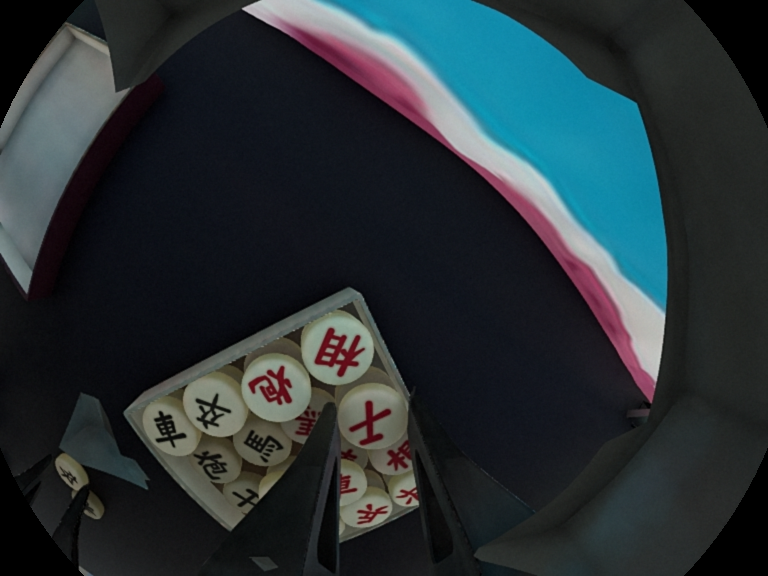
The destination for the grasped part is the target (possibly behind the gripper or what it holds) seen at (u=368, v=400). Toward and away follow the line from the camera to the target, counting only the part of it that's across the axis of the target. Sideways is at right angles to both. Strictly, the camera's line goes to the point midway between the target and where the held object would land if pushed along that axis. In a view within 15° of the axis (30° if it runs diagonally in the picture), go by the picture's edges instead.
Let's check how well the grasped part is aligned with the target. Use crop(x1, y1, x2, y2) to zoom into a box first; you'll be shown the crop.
crop(320, 360, 420, 460)
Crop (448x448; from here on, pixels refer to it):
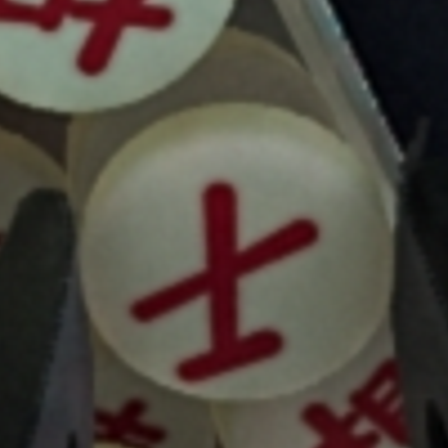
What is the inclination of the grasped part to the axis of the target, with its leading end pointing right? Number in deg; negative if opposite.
10.7
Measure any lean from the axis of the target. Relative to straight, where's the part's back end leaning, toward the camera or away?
It's leaning toward the camera.
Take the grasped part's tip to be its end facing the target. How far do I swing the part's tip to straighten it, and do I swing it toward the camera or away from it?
7.8°, toward the camera
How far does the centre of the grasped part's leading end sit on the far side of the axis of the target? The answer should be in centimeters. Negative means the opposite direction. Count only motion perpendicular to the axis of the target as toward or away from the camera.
0.05
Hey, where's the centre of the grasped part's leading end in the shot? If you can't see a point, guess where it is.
(235, 232)
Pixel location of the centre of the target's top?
(215, 182)
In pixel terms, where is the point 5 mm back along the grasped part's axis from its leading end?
(236, 258)
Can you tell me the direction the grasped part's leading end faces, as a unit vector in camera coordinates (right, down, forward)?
[-0.06, -0.04, 1.00]
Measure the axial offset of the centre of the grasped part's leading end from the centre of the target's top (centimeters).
0.87 cm
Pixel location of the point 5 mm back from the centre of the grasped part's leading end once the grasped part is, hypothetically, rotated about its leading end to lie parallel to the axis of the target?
(249, 259)
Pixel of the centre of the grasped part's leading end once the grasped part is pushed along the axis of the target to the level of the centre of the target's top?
(212, 188)
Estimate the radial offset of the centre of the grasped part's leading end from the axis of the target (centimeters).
0.07 cm
